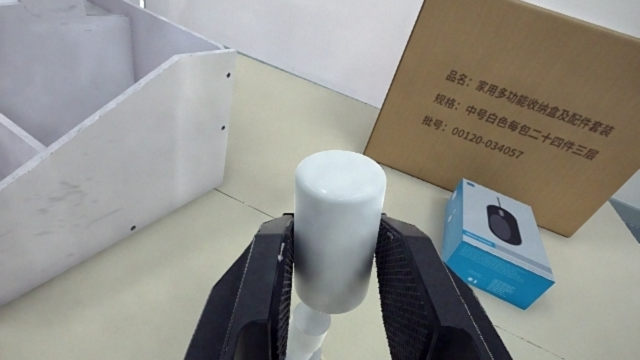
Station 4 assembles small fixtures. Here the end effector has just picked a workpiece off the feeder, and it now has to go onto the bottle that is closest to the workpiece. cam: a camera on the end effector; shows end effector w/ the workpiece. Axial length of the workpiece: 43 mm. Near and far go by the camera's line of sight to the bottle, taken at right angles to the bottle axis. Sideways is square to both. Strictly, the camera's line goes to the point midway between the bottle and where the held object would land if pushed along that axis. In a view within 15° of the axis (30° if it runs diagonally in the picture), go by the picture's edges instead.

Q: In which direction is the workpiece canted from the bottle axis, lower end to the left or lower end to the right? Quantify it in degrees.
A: Right, 12°
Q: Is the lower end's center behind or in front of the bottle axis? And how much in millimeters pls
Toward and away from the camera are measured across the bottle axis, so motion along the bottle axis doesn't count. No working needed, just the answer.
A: In front, 1 mm
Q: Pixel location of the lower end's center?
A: (331, 281)
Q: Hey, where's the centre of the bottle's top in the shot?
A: (312, 315)
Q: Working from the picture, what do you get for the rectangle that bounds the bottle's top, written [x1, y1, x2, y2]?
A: [293, 298, 331, 334]
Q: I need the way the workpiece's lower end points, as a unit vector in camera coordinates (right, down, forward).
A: [-0.04, 0.83, 0.55]
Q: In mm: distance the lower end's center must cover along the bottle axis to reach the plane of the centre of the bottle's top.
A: 23 mm
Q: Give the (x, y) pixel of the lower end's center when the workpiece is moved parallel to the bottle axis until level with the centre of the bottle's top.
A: (313, 320)
